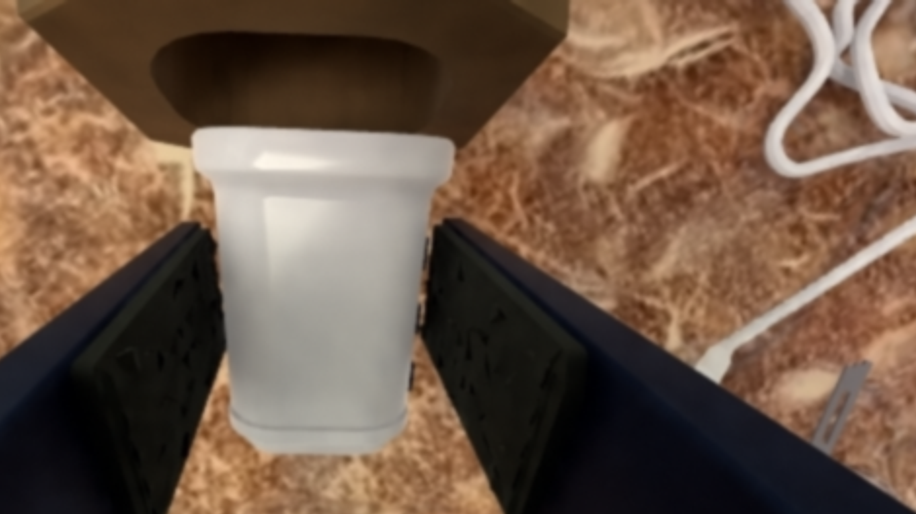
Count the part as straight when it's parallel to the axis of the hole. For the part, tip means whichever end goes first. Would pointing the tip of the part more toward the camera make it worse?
Yes
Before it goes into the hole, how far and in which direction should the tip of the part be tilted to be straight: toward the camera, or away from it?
16° away from the camera
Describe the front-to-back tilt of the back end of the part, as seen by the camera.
Leaning away from the camera
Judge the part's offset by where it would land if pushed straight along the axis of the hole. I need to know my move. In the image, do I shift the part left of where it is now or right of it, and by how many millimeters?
Left of it, 3.5 mm
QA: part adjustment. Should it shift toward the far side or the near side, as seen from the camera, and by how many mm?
Near side, 1.6 mm
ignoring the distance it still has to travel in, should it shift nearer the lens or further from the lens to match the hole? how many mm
nearer the lens, 1.6 mm
